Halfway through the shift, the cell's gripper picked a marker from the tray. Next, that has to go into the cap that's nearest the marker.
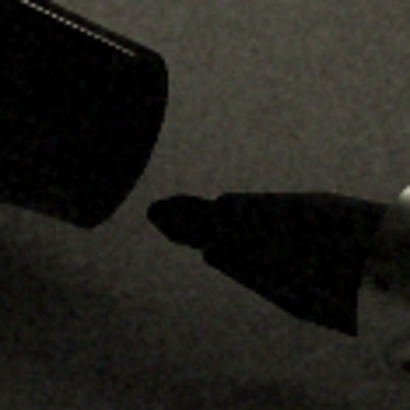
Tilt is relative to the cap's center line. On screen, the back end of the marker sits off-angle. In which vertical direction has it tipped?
Up
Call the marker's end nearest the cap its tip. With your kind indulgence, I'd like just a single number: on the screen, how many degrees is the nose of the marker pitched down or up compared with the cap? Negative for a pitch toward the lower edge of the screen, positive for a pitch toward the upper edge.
-7.6°
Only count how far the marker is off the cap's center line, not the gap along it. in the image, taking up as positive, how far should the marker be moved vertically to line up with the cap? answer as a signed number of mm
+4.2 mm
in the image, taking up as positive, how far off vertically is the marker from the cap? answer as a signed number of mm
-4.2 mm
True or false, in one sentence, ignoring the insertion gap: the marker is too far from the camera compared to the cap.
True, it is too far from the camera.
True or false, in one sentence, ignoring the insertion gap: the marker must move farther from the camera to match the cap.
False, it must not move farther from the camera.
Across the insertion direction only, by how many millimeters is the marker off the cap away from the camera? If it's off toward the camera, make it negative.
+2.5 mm
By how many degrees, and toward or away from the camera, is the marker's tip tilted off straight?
8.7 degrees, away from the camera.
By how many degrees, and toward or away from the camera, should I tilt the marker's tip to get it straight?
8.7 degrees, toward the camera.
